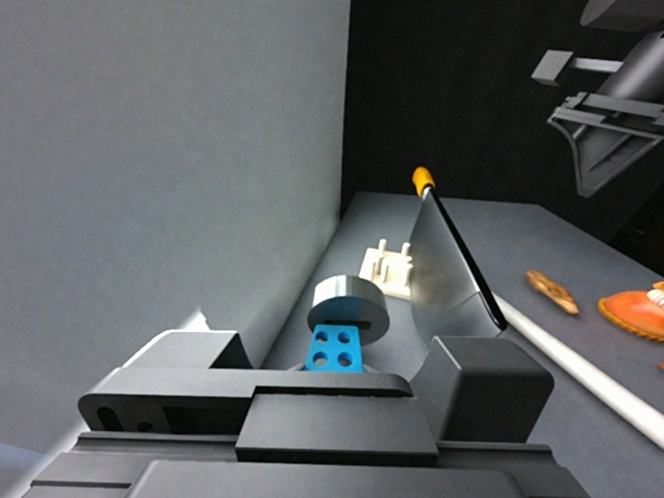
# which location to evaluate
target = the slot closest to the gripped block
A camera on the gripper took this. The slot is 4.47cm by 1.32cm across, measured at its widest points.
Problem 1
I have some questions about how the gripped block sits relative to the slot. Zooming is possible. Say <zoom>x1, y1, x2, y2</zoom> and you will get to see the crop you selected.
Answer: <zoom>270, 270, 410, 410</zoom>
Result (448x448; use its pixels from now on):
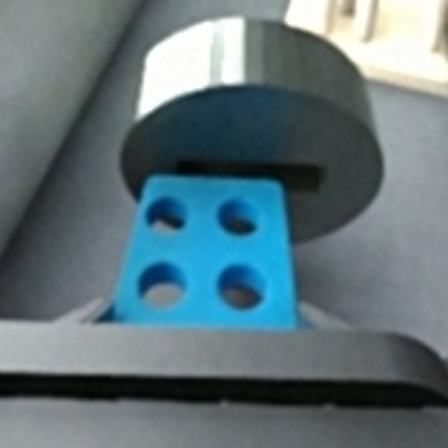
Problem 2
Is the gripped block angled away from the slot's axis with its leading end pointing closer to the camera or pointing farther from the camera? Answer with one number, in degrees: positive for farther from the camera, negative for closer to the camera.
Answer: 8
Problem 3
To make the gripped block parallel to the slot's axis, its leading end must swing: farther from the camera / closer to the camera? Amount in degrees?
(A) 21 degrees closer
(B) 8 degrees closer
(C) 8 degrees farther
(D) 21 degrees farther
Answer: B
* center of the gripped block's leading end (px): (213, 187)
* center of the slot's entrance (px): (250, 176)
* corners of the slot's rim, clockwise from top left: (173, 158), (328, 165), (324, 193), (175, 186)
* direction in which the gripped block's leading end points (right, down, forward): [0.06, -0.42, 0.90]
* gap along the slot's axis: 4.4 mm
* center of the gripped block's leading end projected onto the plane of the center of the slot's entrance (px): (214, 174)
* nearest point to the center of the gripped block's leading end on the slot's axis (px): (250, 189)
